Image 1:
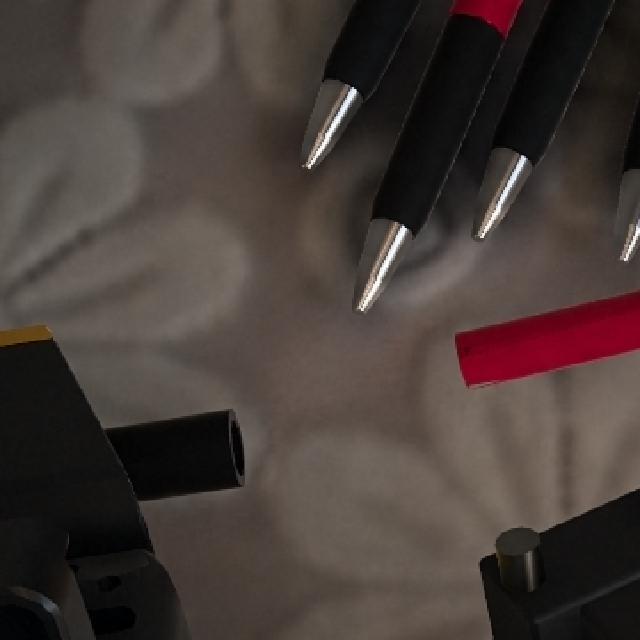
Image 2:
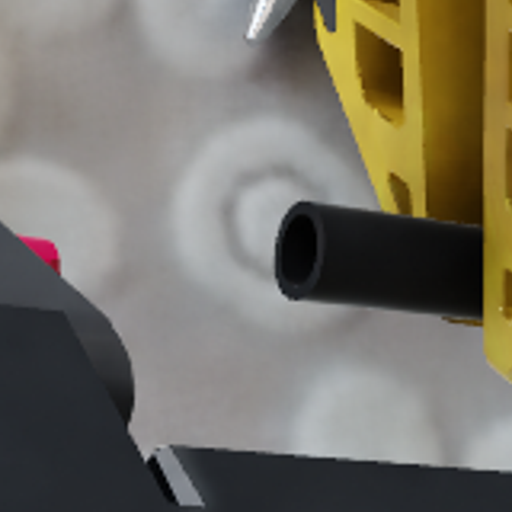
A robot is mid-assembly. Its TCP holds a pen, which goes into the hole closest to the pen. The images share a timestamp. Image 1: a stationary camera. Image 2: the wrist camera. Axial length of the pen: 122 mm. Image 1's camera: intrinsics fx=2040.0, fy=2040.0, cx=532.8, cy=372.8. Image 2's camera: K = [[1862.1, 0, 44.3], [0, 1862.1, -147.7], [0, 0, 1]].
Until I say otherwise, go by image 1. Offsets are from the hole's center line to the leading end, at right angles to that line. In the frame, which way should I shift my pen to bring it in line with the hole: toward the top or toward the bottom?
bottom

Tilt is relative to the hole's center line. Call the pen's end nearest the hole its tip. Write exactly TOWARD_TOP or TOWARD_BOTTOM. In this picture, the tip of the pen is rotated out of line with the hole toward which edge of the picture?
TOWARD_BOTTOM

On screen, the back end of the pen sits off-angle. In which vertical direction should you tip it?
Down

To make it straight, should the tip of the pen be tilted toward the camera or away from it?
The tip should be tilted 7° toward the camera.

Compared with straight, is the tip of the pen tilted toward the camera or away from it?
The tip is tilted 7° away from the camera.

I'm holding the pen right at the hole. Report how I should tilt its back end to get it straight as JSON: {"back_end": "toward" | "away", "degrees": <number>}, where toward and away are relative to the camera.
{"back_end": "away", "degrees": 7}
